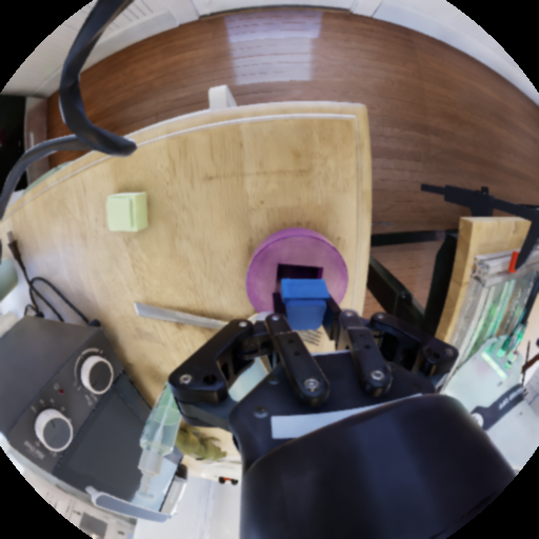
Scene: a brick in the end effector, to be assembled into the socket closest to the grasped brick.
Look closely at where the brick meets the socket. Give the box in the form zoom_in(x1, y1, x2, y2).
zoom_in(240, 240, 350, 350)
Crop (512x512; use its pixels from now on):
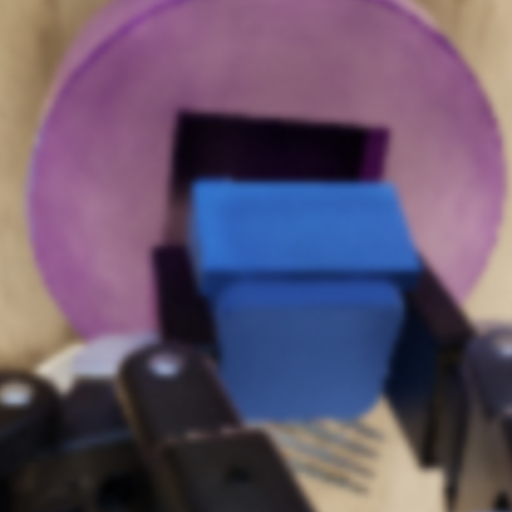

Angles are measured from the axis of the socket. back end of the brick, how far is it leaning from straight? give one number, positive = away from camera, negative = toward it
+14°

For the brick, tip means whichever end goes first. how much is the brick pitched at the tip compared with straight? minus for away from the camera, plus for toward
+14°

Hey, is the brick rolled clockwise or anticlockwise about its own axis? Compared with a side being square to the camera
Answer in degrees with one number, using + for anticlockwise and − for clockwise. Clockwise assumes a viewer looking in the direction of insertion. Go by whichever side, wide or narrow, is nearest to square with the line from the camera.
-16
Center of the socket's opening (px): (271, 215)
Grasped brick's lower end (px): (281, 256)
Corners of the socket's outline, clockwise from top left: (176, 110), (391, 126), (355, 309), (157, 298)
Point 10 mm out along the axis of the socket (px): (277, 245)
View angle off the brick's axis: 45 degrees
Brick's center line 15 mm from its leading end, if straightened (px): (292, 306)
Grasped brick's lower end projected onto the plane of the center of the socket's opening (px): (275, 226)
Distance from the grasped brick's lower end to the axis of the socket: 2 mm
